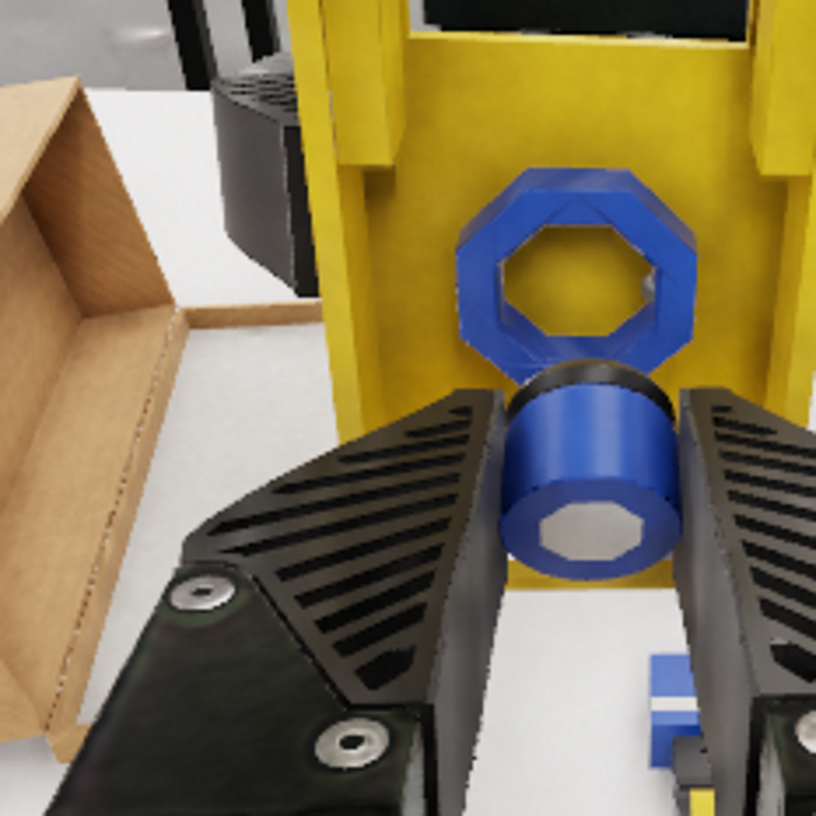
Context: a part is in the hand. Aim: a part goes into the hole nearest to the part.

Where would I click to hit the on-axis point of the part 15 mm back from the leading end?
x=591, y=501

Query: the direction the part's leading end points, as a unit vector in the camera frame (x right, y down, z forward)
[-0.06, -0.72, 0.69]

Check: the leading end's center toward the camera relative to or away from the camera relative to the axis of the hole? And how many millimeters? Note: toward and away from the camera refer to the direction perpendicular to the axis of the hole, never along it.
toward, 1 mm

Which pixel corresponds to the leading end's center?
x=590, y=407

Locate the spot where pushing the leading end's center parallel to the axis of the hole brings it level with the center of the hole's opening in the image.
x=589, y=294

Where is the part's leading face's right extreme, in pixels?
x=670, y=406

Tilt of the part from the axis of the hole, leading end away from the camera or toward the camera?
toward

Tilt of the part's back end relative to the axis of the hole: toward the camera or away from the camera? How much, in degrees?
away, 14.7 degrees

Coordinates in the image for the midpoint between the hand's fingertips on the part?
x=591, y=486

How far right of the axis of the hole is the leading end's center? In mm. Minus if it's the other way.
2

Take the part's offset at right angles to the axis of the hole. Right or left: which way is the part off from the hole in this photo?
It's off to the right.

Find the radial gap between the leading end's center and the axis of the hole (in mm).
2 mm
